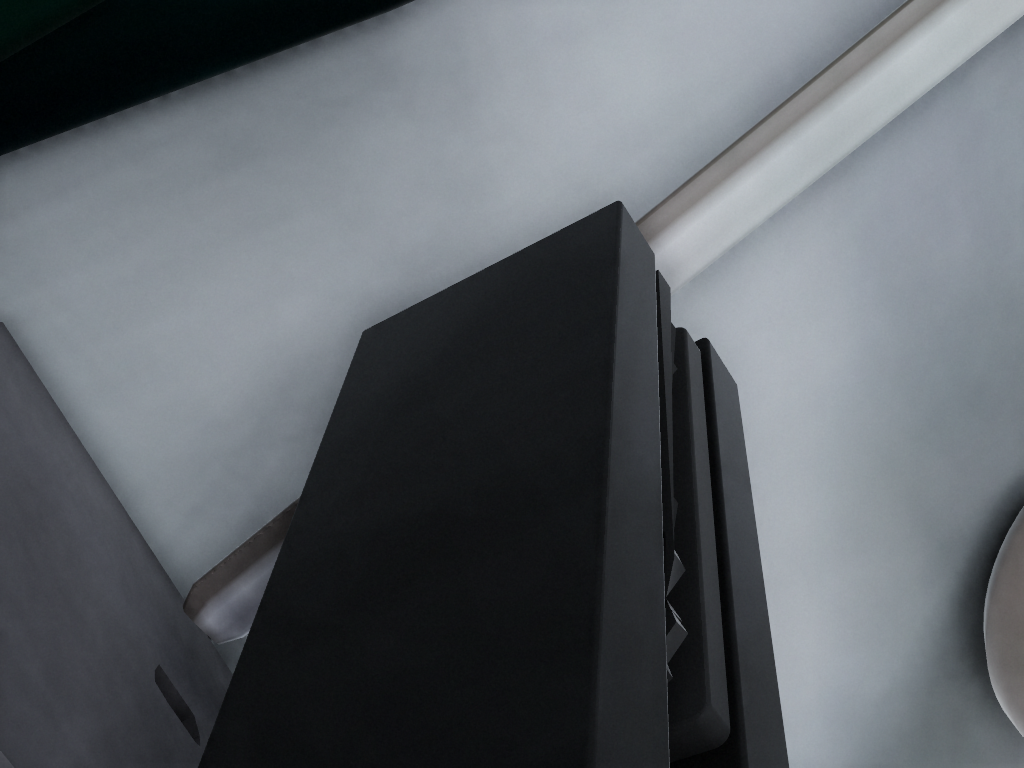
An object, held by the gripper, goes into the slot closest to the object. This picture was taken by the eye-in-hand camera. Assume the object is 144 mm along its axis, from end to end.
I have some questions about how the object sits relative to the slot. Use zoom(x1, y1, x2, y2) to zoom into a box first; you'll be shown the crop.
zoom(40, 418, 390, 768)
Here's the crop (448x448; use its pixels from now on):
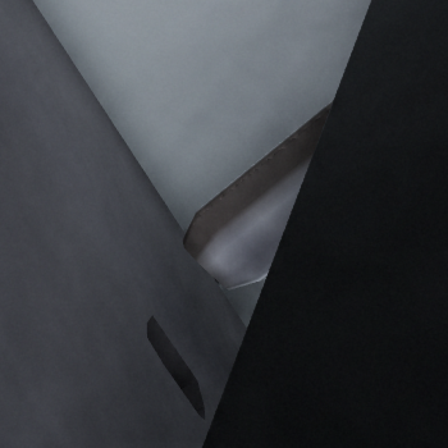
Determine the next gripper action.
Tilt the object's rear end 13° down in the image and 2° away from the camera, pivoting on its leading end. Move the object 6.2 mm down in the image and 4.1 mm away from the camera. Then push it straight in.
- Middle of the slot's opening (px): [176, 365]
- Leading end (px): [204, 260]
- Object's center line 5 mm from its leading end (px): [257, 218]
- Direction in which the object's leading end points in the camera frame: [-0.78, 0.63, -0.07]
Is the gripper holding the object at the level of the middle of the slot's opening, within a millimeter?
No
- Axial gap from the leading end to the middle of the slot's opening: 6.2 mm
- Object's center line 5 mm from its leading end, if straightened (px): [265, 230]
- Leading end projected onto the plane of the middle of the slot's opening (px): [128, 298]
